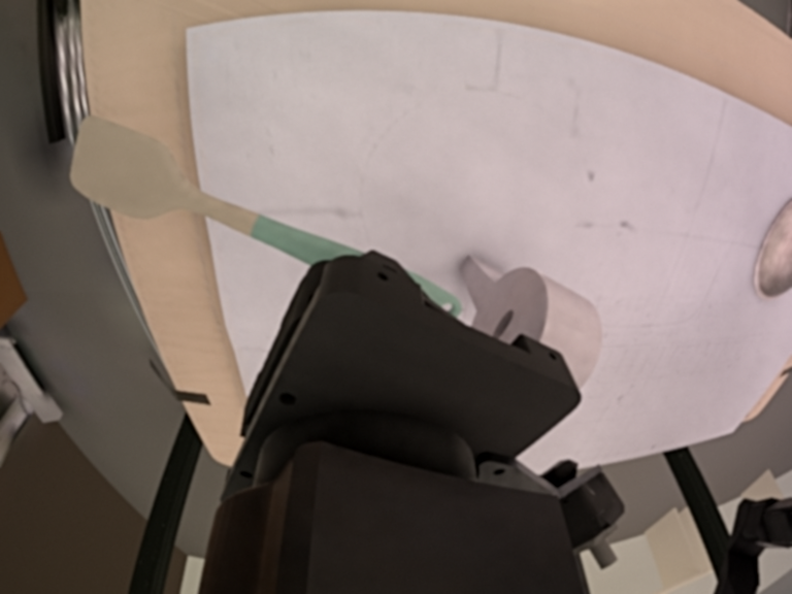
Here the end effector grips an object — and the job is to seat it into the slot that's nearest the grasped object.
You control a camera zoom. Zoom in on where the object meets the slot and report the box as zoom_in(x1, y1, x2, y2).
zoom_in(410, 280, 530, 400)
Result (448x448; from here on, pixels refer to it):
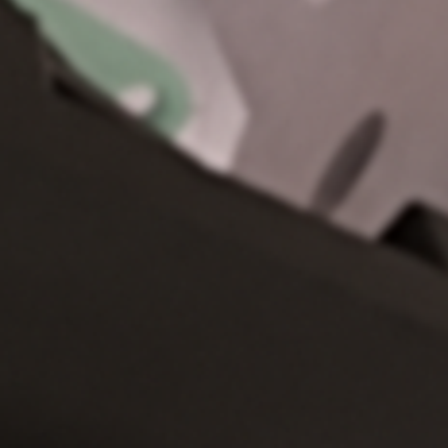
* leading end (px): [185, 123]
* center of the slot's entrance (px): [346, 167]
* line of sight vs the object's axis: 64°
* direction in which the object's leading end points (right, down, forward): [0.88, 0.37, 0.29]
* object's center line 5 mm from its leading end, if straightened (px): [154, 110]
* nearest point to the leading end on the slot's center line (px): [180, 96]
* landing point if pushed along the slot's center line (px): [354, 193]

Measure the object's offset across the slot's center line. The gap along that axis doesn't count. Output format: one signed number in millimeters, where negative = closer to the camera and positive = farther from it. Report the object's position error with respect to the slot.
-4.6

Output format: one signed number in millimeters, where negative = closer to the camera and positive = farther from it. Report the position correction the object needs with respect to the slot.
4.6

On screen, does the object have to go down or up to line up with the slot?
Up
